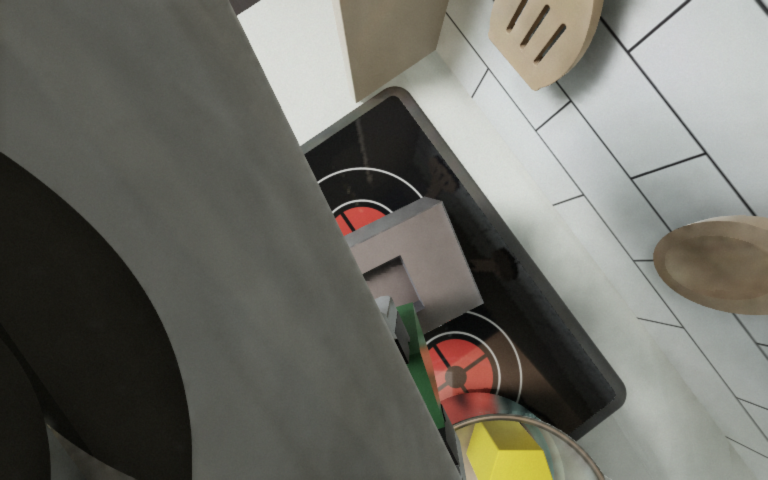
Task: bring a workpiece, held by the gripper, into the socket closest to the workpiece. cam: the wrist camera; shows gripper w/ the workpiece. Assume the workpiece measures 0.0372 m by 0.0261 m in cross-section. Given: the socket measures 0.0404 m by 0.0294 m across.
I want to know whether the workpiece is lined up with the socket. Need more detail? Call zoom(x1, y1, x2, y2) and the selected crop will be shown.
zoom(310, 230, 550, 470)
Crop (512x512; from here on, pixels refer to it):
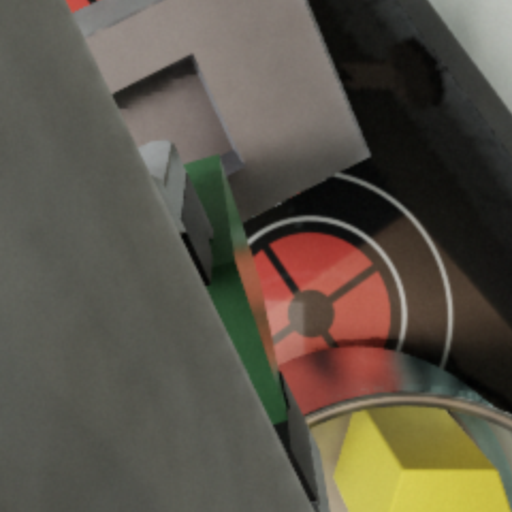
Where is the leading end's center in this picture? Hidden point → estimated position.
(145, 243)
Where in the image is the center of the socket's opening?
(136, 153)
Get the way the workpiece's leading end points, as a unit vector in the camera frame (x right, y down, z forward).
[0.03, -0.19, 0.98]
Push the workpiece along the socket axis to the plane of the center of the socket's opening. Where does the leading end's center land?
(131, 195)
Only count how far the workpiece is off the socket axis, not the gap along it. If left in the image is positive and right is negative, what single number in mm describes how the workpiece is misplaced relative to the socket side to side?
+4.0 mm
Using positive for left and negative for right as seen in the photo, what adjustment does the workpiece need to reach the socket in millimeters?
-4.0 mm
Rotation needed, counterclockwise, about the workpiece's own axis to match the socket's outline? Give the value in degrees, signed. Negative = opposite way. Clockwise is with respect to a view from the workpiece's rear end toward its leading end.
+7
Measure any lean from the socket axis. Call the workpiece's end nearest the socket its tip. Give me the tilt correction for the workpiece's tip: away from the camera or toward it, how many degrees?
Toward the camera, 5°
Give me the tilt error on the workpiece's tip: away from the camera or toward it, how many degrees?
Away from the camera, 5°
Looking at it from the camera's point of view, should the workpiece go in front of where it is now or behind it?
front
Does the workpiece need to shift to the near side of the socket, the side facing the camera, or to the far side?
near
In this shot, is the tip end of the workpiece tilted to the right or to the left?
It's tilted to the right.
